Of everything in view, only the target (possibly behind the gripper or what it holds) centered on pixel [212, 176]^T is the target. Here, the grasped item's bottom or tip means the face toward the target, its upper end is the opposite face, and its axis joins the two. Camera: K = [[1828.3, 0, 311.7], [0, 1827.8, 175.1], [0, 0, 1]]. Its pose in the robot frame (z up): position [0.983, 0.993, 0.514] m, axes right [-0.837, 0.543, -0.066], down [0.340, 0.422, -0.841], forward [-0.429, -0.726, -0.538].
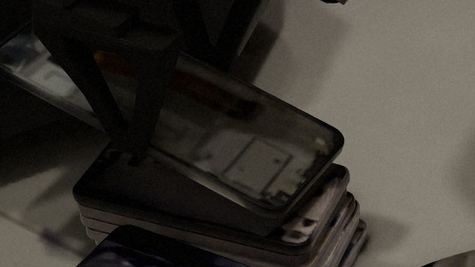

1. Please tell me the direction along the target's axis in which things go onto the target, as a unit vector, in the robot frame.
[0.00, 0.00, -1.00]
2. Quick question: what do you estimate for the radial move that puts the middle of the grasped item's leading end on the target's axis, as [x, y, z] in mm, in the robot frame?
[-11.9, 17.3, 0.0]
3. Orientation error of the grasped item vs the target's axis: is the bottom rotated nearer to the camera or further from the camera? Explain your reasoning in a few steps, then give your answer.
Bottom at [165, 105]
10 mm back along its center line: [169, 89]
If it were straight, that would be at [163, 87]
The difference has a component of 1.7 px nearer to the camera
At about 1.04 px/mm, that's 1.7 / 1.04 = 1.6 mm
Its upper end leans asin(1.6 / 10) = 9° that way, so its bottom points further from the camera
So: further
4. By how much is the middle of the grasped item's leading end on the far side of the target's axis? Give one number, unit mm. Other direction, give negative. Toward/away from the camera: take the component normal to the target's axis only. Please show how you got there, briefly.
Bottom at [165, 105], target at [212, 176]
Gap along the axis ≈ 36.4 mm
Pushed straight on, it lands at [173, 169]
Its miss has a component of 11.3 px further from the camera
Scale that way ≈ 1.09 px/mm
Offset = 11.3 / 1.09 = 10.4 mm
So: 10.4
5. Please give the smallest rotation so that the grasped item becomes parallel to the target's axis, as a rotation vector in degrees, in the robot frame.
[16, 11, 0]
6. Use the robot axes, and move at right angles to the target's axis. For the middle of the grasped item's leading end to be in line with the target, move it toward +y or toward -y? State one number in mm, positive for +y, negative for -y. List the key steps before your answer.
Move to the right ≈ 18.3 mm, along [-0.90, 0.44, 0.00]
Move further from the camera ≈ -10.3 mm, along [-0.44, -0.90, 0.00]
y: 18.3 × 0.44 + -10.3 × -0.9 = 17.3 mm
So: 17.3
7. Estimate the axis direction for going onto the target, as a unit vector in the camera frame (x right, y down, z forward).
[0.07, 0.84, 0.54]
